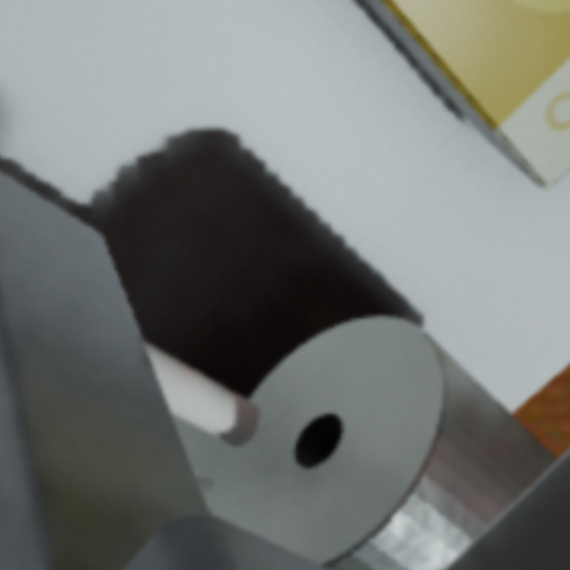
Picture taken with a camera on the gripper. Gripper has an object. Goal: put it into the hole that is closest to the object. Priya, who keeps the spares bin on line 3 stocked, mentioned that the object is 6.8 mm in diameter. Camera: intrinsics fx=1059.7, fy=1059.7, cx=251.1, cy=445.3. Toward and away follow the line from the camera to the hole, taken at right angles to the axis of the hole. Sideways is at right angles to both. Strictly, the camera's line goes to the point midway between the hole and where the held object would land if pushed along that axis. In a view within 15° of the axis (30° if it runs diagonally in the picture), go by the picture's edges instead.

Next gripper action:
Swing the object's tail end 6 degrees toward the top of the picture, pivoting on its leading end. Shift the object 4.6 mm toward the top of the picture and 9.3 mm to the near side. Then push it straight in.
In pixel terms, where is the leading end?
(245, 426)
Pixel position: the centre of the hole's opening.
(318, 440)
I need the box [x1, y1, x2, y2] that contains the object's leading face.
[230, 404, 262, 447]
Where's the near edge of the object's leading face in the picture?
(256, 434)
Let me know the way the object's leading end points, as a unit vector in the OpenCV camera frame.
[0.73, 0.39, 0.55]
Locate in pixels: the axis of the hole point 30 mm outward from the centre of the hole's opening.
(166, 323)
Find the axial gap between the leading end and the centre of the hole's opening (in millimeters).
5.0 mm
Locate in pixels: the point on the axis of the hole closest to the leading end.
(295, 422)
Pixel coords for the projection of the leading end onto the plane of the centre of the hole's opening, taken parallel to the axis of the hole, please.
(268, 442)
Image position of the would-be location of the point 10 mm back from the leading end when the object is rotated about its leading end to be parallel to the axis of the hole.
(198, 390)
